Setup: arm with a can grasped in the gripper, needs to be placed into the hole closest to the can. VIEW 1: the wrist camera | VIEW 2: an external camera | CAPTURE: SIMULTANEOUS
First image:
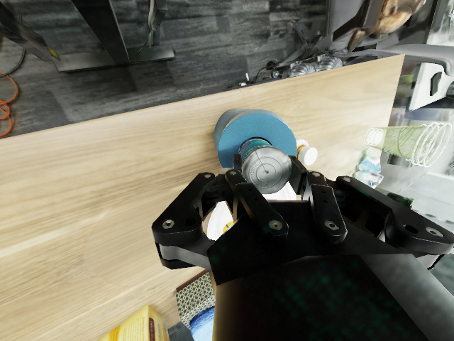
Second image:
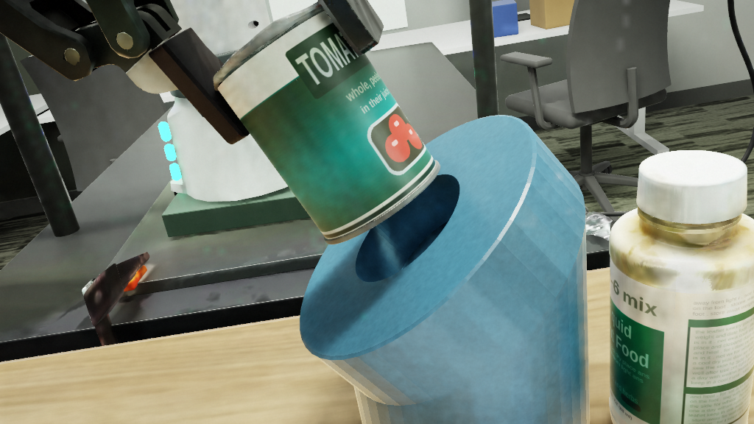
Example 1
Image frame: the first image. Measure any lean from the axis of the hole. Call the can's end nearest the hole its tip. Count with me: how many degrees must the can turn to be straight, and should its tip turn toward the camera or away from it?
12 degrees, toward the camera.
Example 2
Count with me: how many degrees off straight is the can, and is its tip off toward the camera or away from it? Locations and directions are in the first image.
12 degrees, away from the camera.
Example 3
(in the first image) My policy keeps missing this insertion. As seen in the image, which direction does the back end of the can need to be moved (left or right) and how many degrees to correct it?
Left, 8 degrees
